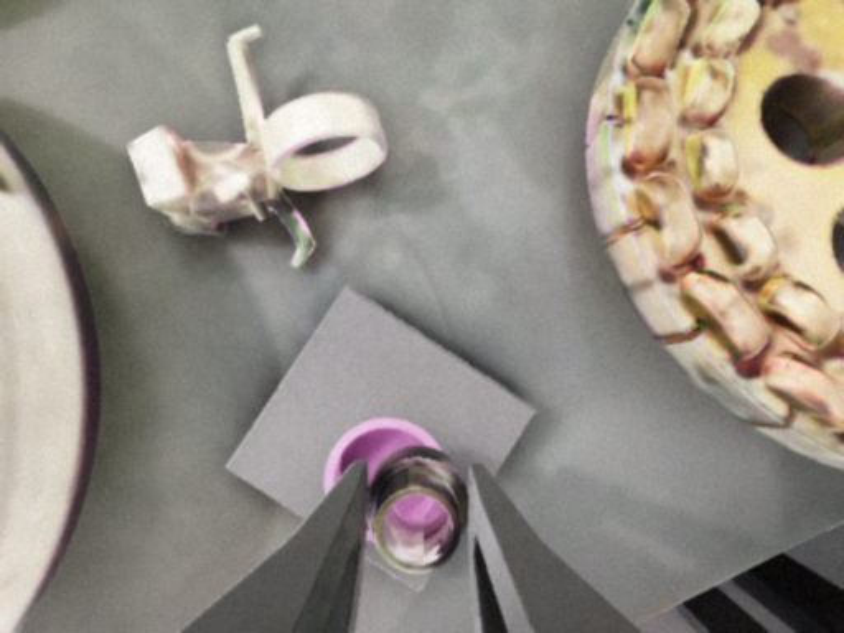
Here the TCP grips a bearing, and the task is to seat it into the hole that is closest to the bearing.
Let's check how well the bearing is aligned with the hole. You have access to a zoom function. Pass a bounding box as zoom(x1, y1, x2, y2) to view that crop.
zoom(240, 300, 540, 600)
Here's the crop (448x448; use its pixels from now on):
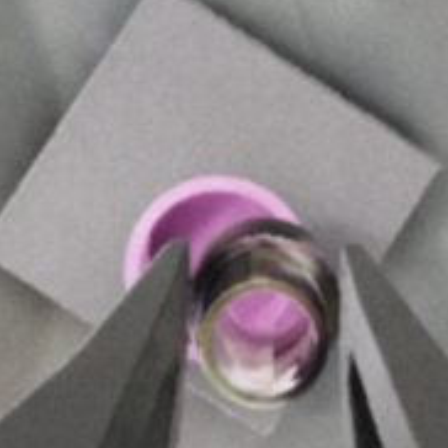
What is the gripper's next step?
Move the bearing 8.5 mm left and 2.2 mm farther from the camera. Then guide it straight in.
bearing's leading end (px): (264, 289)
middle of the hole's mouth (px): (217, 269)
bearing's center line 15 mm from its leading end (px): (263, 330)
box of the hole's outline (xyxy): [139, 191, 295, 348]
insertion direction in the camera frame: [-0.03, 0.02, 1.00]
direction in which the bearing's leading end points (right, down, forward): [0.00, -0.01, 1.00]
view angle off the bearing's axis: 22 degrees
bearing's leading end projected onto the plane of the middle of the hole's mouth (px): (263, 259)
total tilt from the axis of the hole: 2 degrees
